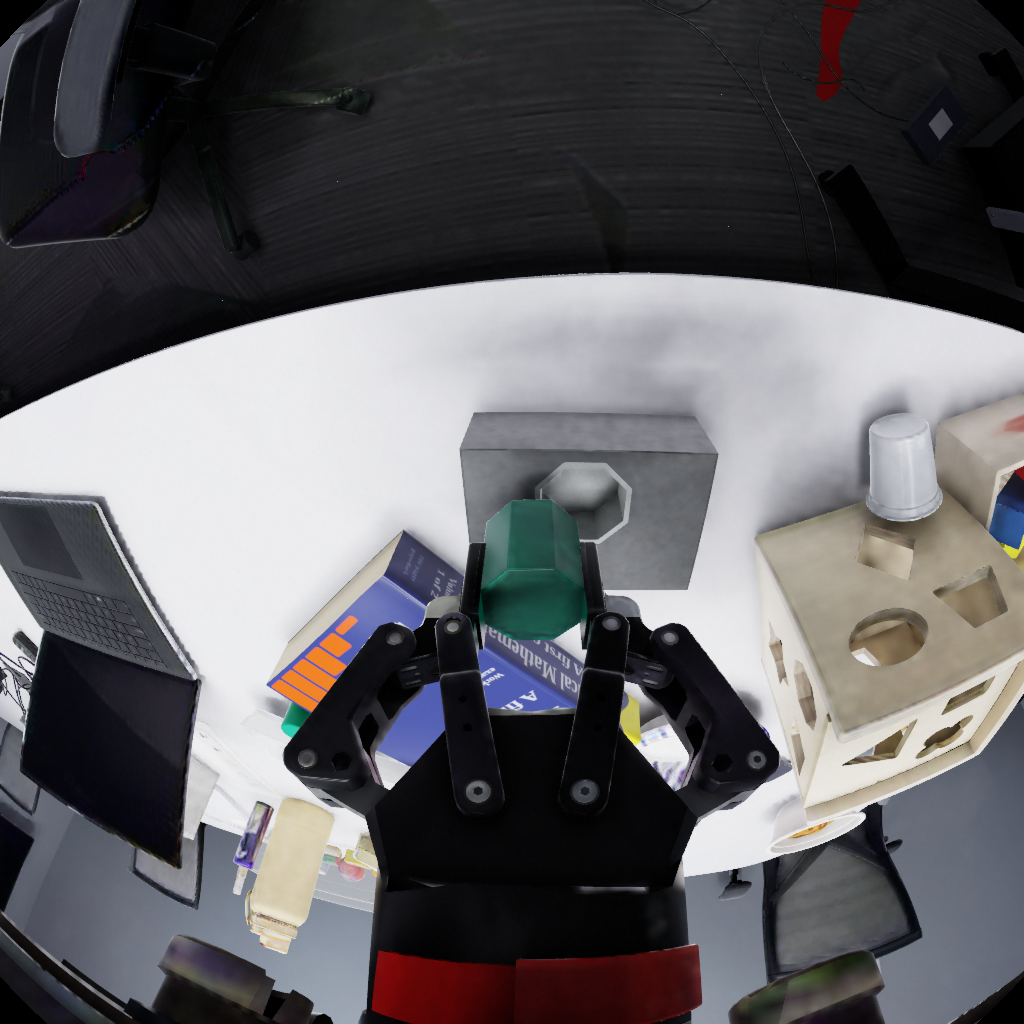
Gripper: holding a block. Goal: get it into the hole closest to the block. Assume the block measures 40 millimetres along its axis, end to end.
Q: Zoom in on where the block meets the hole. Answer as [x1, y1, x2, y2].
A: [390, 390, 710, 710]
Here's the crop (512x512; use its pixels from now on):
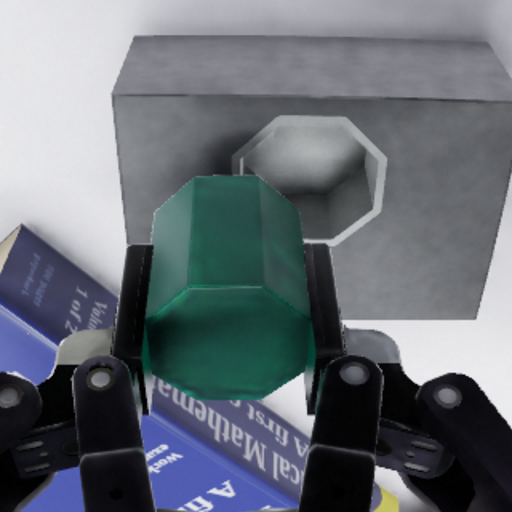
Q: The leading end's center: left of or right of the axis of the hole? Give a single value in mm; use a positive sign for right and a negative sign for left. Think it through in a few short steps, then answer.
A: Leading end at (227, 233), hole at (309, 184)
Gap along the axis ≈ 23.0 mm
Pushed straight in, it lands at (231, 185)
Its miss has a component of 78.1 px left
Scale that way ≈ 3.53 px/mm
Offset = 78.1 / 3.53 = 22.1 mm
Answer: -22.1
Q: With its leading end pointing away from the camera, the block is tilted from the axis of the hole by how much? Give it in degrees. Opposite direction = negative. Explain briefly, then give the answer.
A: If it were straight, the block would be seen about 37° from end-on
It's seen about 39° from end-on
Its back end leans 39 - 37 = 2° away from the camera, so its leading end points toward the camera
Answer: -2
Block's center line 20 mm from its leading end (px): (228, 286)
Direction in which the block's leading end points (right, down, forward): [0.02, -0.59, 0.80]
